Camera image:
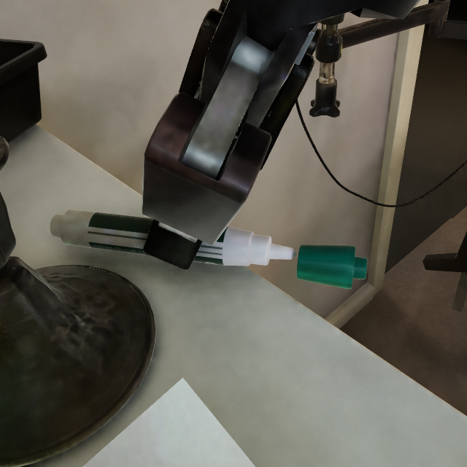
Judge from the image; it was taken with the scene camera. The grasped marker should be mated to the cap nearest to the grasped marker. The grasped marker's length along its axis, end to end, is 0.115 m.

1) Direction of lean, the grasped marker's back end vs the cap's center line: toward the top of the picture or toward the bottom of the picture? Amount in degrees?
1° up

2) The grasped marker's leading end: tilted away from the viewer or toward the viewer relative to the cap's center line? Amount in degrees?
1° away

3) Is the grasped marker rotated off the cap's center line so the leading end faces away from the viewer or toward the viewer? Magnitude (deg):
1° away
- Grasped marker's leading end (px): (296, 254)
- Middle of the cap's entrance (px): (298, 261)
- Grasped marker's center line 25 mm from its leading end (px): (240, 247)
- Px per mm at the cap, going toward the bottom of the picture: 2.3
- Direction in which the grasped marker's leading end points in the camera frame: [0.97, 0.11, -0.20]
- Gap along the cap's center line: 1.2 mm
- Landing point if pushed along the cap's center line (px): (299, 254)
